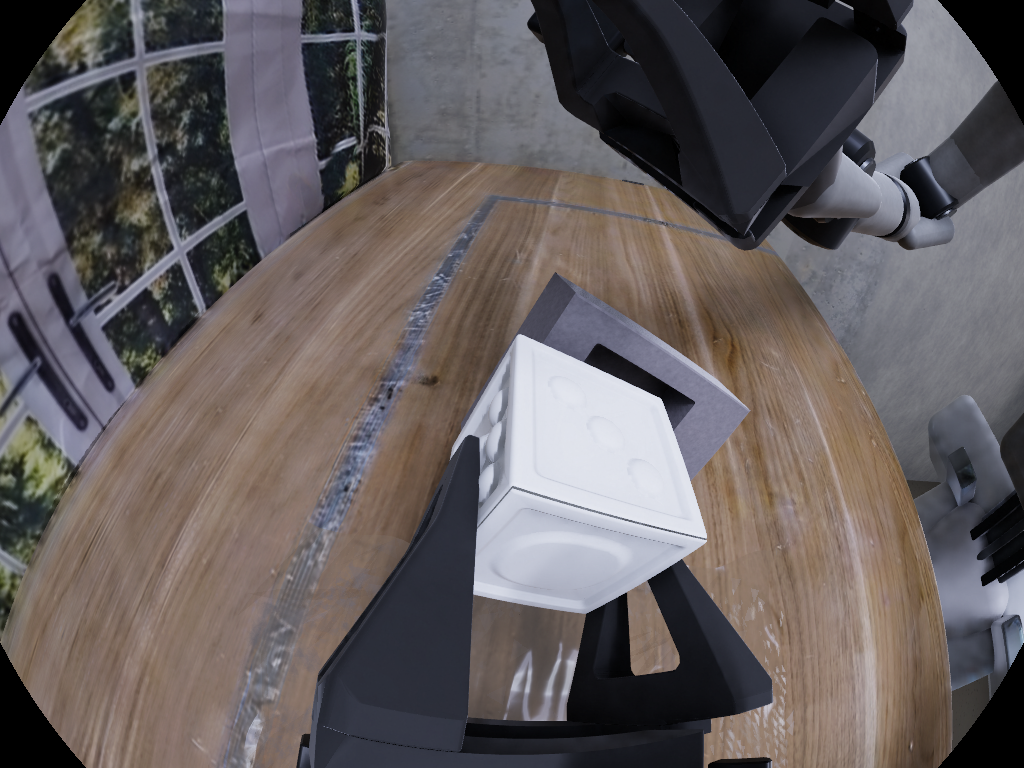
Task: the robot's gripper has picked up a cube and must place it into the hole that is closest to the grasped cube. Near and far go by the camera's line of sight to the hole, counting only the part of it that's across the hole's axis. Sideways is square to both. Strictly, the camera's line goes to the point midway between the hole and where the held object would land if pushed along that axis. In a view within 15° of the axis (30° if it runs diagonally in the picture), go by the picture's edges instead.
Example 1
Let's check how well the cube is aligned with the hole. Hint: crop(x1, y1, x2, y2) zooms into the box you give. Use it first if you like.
crop(390, 40, 860, 510)
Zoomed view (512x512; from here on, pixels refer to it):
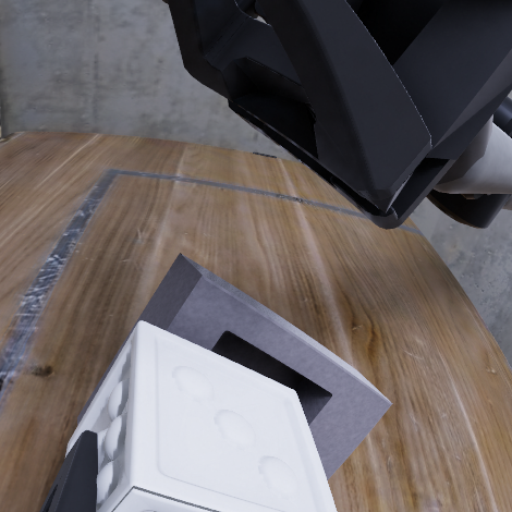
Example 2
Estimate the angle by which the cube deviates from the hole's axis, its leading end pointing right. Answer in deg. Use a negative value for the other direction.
12
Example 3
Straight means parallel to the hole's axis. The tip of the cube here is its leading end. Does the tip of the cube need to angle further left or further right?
Further left
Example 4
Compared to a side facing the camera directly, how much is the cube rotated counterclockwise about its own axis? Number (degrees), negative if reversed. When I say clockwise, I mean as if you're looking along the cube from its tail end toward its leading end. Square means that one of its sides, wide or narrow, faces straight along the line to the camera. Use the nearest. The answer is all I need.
-33
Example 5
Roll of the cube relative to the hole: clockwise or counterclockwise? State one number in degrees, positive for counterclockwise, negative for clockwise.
5
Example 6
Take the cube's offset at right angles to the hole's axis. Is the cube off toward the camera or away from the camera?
toward the camera
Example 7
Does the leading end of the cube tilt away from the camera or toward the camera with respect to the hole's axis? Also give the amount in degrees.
Toward, 5°
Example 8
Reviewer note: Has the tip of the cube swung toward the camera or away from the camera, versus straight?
The tip has swung 5° toward the camera.
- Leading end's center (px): (177, 418)
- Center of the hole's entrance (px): (239, 425)
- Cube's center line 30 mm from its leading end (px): (182, 498)
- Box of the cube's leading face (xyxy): [67, 317, 297, 488]
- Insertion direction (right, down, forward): [-0.13, -0.48, 0.87]
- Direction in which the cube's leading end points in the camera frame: [0.03, -0.62, 0.78]
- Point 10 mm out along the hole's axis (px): (248, 442)
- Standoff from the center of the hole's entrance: 9.2 mm
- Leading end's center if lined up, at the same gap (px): (248, 441)
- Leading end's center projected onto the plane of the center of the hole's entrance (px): (171, 402)
